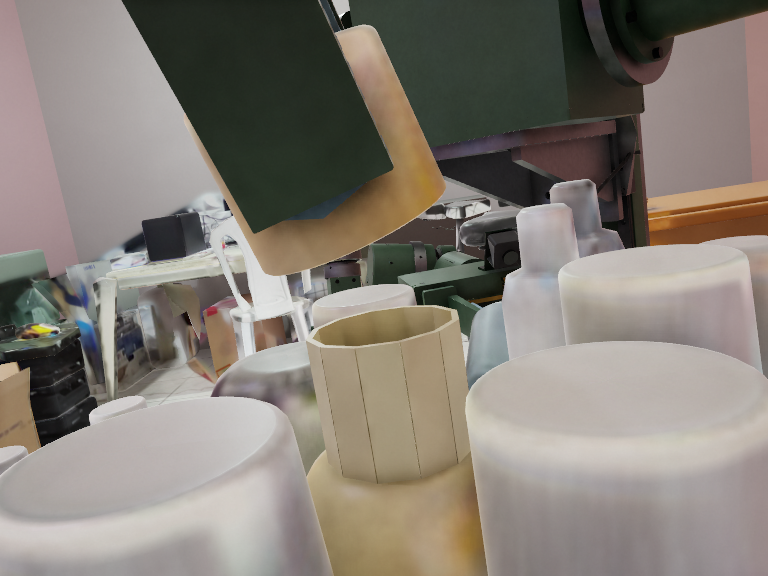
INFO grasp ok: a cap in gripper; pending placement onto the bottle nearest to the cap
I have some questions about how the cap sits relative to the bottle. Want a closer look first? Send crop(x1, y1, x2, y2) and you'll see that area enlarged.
crop(210, 30, 580, 400)
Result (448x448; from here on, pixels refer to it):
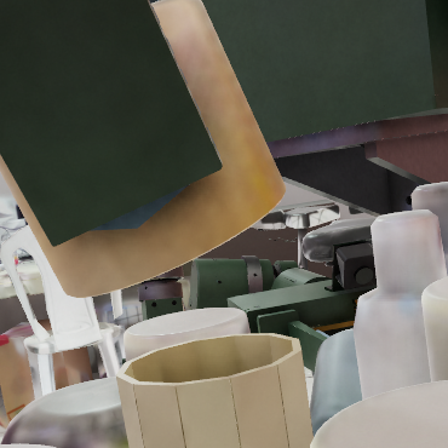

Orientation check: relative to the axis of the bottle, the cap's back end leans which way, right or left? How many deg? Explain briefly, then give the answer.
Bottom at (175, 239)
10 mm back along its center line: (148, 183)
If it were straight, that would be at (165, 177)
The difference has a component of 17.2 px left
At about 6.23 px/mm, that's 17.2 / 6.23 = 2.8 mm
Its back end leans asin(2.8 / 10) = 16° that way, so its bottom points right
Final answer: Left, 16°

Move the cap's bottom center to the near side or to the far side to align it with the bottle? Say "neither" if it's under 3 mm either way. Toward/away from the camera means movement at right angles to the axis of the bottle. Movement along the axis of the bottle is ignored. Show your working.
Bottom at (175, 239), bottle at (209, 356)
Gap along the axis ≈ 22.4 mm
Pushed straight on, it lands at (196, 370)
Its miss has a component of 11.6 px to the near side
Scale that way ≈ 1.37 px/mm
Offset = 11.6 / 1.37 = 8.5 mm
Final answer: Far side

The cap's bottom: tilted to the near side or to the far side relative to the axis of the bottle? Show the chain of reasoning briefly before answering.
If it were straight, the cap would be seen about 86° from end-on
It's seen about 79° from end-on
Its back end leans 86 - 79 = 7° to the near side, so its bottom points to the far side
Final answer: Far side

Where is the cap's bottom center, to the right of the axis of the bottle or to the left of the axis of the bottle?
Left

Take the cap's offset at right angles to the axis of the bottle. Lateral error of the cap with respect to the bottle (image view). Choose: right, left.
Left

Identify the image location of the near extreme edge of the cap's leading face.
(183, 265)

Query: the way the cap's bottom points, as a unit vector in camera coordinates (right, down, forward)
[0.41, 0.86, 0.30]

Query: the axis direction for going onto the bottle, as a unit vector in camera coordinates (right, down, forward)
[0.15, 0.97, 0.17]
